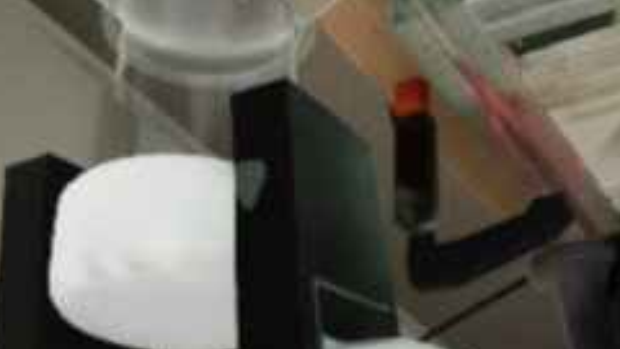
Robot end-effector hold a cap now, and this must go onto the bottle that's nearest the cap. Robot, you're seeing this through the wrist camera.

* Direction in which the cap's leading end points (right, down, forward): [0.05, -0.77, 0.63]
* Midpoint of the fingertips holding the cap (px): (193, 151)
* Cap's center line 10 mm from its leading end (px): (176, 299)
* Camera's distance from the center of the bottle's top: 11.8 cm
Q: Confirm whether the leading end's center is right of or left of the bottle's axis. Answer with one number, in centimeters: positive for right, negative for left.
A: -0.20
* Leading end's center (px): (182, 214)
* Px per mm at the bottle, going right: 8.1
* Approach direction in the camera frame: [0.04, -0.79, 0.61]
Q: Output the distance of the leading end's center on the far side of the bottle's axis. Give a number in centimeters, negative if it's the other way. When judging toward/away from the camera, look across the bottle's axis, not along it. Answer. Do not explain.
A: 0.19
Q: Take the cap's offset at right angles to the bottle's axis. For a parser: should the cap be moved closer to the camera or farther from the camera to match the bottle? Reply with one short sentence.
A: It should be moved closer to the camera.
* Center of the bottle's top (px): (205, 96)
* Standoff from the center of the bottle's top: 1.51 cm
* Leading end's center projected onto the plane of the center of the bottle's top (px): (189, 103)
